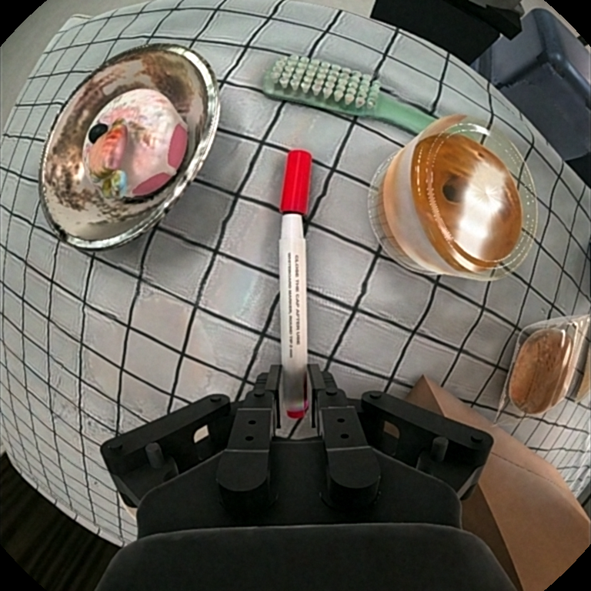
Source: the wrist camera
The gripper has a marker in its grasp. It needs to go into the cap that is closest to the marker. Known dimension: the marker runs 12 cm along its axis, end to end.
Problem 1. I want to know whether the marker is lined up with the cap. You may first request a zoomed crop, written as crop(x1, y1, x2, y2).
crop(250, 190, 350, 290)
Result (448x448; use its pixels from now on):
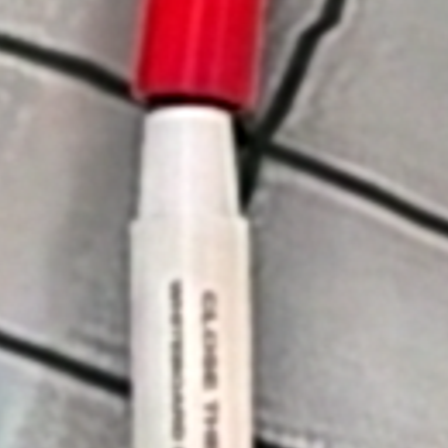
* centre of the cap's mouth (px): (192, 102)
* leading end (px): (187, 116)
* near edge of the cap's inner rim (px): (193, 95)
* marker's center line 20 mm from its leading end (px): (190, 269)
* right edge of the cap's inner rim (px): (244, 108)
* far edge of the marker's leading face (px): (187, 126)
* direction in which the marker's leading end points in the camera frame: [-0.02, -1.00, -0.04]
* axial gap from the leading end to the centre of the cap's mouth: 2.1 mm
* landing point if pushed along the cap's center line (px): (189, 100)
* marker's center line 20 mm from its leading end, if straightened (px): (170, 269)

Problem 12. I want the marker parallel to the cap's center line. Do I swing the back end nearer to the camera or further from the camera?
further

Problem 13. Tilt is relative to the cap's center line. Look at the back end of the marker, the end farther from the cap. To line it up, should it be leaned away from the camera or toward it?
Away

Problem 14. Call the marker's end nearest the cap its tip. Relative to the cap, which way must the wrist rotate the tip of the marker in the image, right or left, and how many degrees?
Right, 7 degrees

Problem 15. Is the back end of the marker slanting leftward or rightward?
It slants rightward.

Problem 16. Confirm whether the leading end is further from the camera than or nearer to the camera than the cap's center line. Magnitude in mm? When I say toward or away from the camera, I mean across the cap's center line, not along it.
Hard to tell from this view: probably between 5.0 mm nearer and 9.0 mm further. A closer look or another angle would help.
